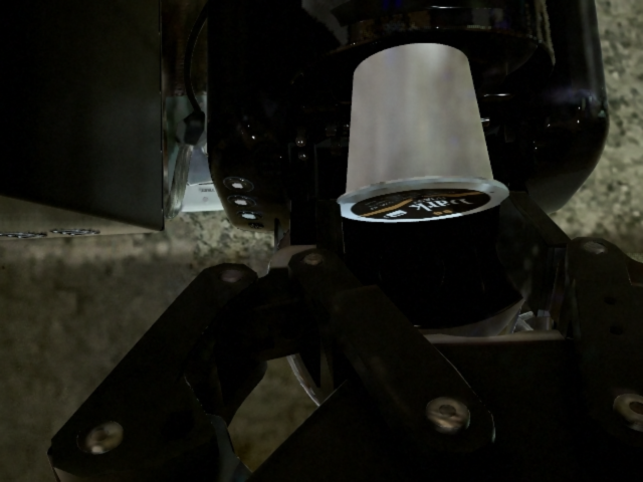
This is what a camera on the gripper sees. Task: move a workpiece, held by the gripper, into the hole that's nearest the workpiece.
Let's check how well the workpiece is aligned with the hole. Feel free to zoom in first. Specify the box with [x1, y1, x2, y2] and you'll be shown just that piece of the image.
[270, 0, 570, 300]
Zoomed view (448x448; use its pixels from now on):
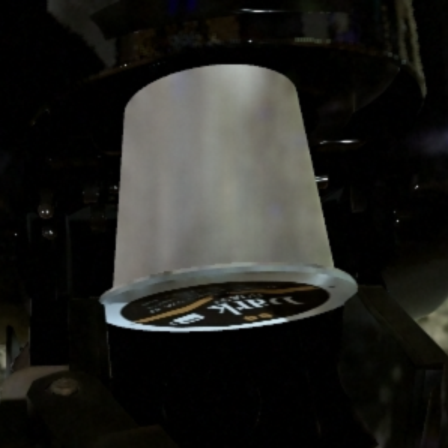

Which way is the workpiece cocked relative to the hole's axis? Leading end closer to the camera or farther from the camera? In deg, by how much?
Farther, 5°

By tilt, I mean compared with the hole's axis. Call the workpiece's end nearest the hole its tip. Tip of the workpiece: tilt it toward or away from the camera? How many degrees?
Toward, 5°

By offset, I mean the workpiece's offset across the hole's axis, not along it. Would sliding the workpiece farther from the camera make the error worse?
No

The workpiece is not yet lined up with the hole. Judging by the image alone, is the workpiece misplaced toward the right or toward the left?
Toward the left

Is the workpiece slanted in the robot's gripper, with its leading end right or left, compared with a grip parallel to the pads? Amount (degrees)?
0°
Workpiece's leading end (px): (209, 108)
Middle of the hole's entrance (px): (219, 134)
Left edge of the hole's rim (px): (125, 144)
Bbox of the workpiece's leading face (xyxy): [124, 63, 297, 144]
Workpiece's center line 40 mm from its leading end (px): (222, 292)
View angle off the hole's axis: 71°
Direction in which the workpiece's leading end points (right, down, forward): [-0.04, -0.99, 0.16]
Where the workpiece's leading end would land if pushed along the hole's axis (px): (207, 88)
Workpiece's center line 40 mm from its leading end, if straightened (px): (221, 295)
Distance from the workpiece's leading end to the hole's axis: 29.6 mm
